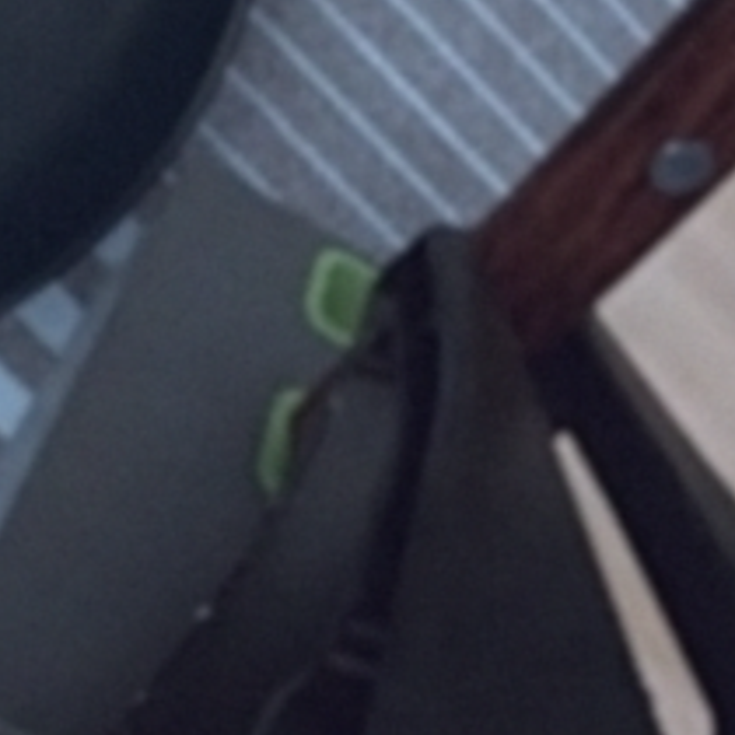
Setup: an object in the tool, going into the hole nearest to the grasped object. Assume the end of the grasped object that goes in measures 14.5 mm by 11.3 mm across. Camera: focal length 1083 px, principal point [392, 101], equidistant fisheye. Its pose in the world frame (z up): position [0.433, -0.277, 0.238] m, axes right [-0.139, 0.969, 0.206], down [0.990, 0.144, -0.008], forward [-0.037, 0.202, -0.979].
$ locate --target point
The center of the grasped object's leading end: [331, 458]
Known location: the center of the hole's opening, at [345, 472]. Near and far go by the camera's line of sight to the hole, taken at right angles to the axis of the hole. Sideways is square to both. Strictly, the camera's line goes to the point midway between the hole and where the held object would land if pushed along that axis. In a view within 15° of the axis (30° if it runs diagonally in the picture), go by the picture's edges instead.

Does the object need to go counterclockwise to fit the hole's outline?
No
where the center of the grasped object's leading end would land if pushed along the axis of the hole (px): [305, 484]
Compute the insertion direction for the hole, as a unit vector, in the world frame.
[0.76, -0.34, -0.55]
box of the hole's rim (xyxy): [268, 394, 414, 551]
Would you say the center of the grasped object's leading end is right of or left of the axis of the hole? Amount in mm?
left, 2.6 mm
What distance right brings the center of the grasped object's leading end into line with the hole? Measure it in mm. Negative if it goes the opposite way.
2.6
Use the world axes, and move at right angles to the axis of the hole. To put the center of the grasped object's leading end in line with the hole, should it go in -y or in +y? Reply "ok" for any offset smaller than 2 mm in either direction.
+y
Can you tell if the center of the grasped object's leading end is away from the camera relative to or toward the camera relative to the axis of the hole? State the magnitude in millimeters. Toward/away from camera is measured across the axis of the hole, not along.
toward, 7.1 mm
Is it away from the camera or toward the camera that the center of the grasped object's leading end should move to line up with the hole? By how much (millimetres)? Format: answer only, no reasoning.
away, 7.1 mm
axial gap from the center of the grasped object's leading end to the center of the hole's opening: 6.5 mm
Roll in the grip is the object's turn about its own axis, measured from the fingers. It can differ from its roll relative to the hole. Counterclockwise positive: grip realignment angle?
-5°
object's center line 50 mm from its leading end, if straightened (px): [584, 193]
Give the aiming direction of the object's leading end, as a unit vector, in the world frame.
[0.72, -0.32, -0.62]
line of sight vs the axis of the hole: 47°
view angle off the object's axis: 43°
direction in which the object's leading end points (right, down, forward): [-0.54, 0.67, 0.52]
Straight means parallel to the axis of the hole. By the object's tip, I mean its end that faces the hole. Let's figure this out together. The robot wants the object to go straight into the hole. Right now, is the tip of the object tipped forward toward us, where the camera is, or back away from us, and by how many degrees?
Back away from us, 4 degrees.
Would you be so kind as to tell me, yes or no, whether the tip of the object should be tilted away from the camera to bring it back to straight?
No
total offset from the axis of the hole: 7.6 mm
